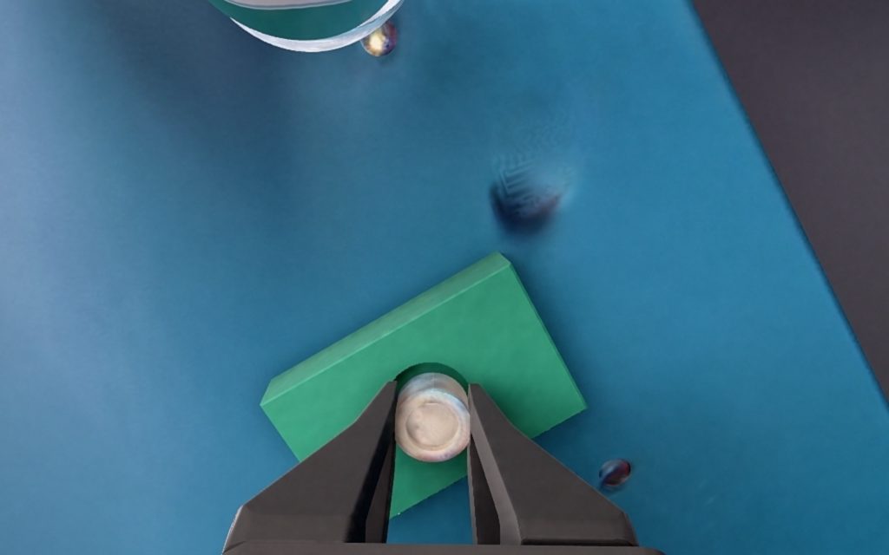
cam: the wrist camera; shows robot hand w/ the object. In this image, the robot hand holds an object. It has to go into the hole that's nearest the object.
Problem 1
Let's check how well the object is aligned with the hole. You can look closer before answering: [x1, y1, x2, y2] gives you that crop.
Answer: [350, 320, 520, 490]
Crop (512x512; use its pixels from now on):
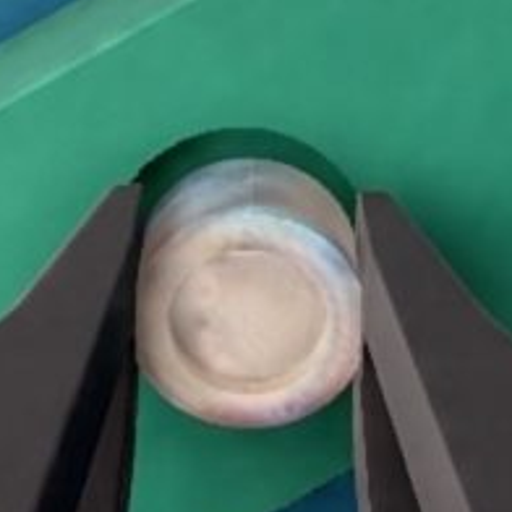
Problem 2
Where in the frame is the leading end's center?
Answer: [248, 261]
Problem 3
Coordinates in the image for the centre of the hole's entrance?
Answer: [240, 255]
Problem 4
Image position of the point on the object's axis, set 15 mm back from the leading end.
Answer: [249, 331]
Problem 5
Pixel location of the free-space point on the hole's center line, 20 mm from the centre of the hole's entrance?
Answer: [259, 348]
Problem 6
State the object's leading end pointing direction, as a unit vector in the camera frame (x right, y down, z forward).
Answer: [-0.03, -0.21, 0.98]
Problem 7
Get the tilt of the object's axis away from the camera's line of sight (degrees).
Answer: 25°
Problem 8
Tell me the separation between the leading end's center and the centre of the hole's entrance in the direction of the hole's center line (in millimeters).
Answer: 3.1 mm
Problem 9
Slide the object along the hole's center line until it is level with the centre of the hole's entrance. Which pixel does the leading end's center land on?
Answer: [246, 248]
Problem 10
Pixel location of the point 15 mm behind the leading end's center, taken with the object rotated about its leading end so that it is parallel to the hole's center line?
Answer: [263, 331]
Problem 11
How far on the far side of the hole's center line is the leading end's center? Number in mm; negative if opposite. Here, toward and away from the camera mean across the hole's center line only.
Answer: -0.6
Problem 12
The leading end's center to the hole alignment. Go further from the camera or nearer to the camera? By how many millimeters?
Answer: Further, 0.6 mm
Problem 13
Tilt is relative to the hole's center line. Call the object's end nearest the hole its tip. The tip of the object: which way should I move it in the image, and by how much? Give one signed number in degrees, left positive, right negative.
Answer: 5°
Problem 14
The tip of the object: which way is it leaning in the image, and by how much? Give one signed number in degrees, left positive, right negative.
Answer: -5°
